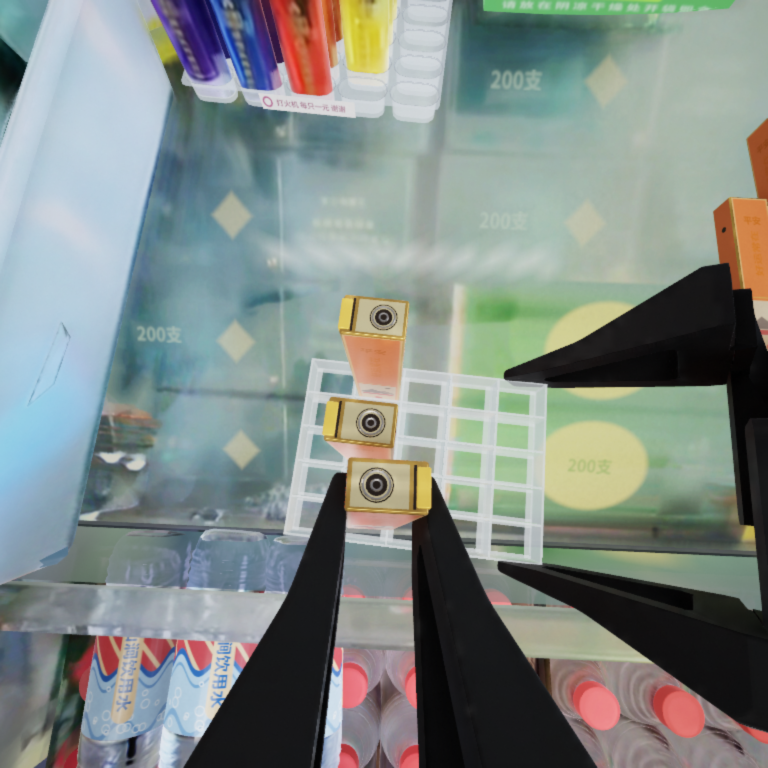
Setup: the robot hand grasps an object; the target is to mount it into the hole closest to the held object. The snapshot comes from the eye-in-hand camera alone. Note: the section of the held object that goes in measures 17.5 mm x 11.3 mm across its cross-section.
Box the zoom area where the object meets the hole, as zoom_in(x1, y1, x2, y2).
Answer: zoom_in(340, 450, 460, 570)
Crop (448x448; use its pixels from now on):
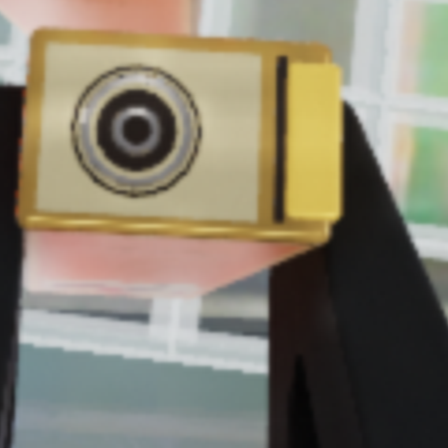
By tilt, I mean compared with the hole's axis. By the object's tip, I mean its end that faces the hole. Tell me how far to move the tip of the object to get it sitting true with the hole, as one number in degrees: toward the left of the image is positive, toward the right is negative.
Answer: -5°
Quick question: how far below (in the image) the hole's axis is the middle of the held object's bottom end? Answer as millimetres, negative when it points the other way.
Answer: -3.6
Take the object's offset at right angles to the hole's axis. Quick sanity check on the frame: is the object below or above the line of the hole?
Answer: Above
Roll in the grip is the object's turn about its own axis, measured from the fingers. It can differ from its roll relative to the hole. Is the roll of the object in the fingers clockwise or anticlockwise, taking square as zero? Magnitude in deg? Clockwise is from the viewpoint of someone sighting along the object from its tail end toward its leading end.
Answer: 1 degree clockwise
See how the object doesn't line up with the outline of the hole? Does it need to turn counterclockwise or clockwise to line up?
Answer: clockwise
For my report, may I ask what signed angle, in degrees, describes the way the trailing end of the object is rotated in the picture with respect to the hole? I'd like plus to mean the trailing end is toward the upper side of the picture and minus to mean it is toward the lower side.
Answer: +6°
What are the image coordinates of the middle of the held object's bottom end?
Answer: (113, 237)
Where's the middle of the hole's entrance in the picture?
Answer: (84, 274)
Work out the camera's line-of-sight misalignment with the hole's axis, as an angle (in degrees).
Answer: 5
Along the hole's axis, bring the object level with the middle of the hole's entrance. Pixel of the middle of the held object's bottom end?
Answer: (113, 237)
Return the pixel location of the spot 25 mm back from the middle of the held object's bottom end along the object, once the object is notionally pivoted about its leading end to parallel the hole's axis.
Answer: (102, 249)
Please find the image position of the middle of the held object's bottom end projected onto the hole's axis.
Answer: (83, 275)
